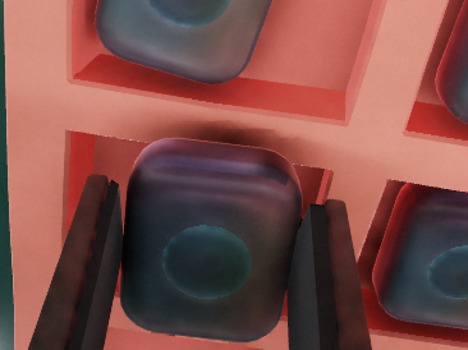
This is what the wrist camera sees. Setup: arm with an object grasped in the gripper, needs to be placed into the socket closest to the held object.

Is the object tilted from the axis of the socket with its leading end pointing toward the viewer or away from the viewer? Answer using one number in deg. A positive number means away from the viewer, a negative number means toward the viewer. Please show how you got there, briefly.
Leading end at [209, 227]
10 mm back along its center line: [207, 256]
If it were straight, that would be at [206, 259]
The difference has a component of 3.4 px toward the viewer
At about 3.32 px/mm, that's 3.4 / 3.32 = 1.0 mm
Its rear end leans asin(1.0 / 10) = 6° that way, so its leading end points away from the viewer
So: 6
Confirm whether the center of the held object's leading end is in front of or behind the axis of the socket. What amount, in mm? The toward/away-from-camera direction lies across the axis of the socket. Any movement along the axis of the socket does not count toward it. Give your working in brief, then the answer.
Leading end at [209, 227], socket at [188, 233]
Gap along the axis ≈ 10.9 mm
Pushed straight in, it lands at [211, 197]
Its miss has a component of 37.9 px toward the viewer
Scale that way ≈ 2.91 px/mm
Offset = 37.9 / 2.91 = 13.0 mm
So: 13.0 mm in front
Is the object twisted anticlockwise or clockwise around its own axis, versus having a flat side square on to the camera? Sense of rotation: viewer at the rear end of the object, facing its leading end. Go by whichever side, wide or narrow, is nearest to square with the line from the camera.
clockwise
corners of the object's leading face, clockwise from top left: [137, 130], [303, 150], [272, 314], [124, 296]
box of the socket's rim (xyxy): [62, 130, 335, 321]
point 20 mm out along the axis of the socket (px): [180, 295]
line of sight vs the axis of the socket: 44°
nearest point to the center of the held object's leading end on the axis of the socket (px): [184, 264]
